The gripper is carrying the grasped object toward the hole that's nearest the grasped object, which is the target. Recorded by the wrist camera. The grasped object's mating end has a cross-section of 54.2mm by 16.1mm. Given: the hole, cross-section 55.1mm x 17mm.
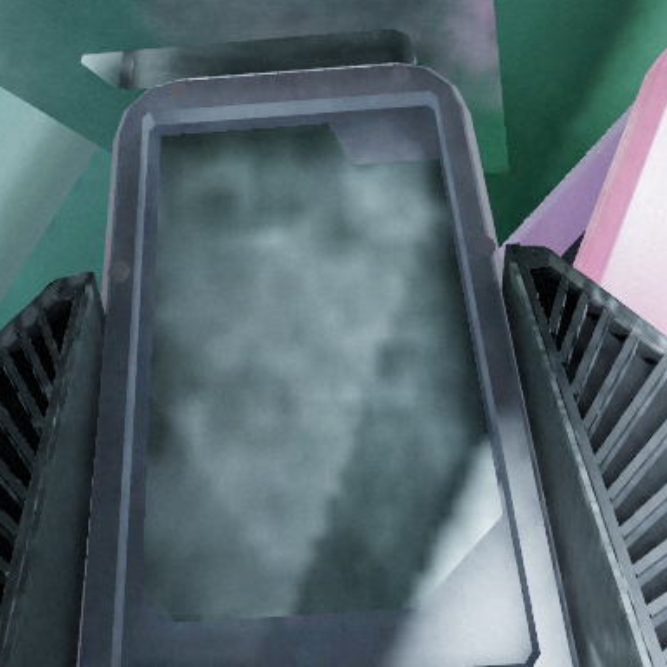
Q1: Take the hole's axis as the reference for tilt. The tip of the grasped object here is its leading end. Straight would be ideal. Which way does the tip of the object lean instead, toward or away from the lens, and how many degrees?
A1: Away from the lens, 9.6°
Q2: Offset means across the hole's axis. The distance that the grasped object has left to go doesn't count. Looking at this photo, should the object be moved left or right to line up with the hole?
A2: It should be moved left.
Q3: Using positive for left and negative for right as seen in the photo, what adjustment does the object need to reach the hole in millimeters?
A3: +7 mm
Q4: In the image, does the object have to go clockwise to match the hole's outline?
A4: No.
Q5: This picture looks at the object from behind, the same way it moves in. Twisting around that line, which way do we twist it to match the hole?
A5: Counterclockwise.
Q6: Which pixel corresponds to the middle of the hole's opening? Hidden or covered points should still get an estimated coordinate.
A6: (246, 62)
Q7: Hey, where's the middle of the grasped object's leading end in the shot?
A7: (289, 87)
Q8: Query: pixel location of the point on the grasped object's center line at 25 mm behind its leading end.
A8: (299, 237)
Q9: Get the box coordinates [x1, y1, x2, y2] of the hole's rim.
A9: [72, 27, 419, 90]
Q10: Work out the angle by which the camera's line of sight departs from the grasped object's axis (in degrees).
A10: 60.4
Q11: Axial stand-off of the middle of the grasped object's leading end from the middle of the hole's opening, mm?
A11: 4 mm
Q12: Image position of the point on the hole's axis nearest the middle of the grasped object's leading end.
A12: (244, 85)
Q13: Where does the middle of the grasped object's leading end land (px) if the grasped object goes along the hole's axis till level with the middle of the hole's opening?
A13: (290, 63)
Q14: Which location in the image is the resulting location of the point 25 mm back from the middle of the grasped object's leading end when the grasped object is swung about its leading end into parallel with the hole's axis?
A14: (285, 244)
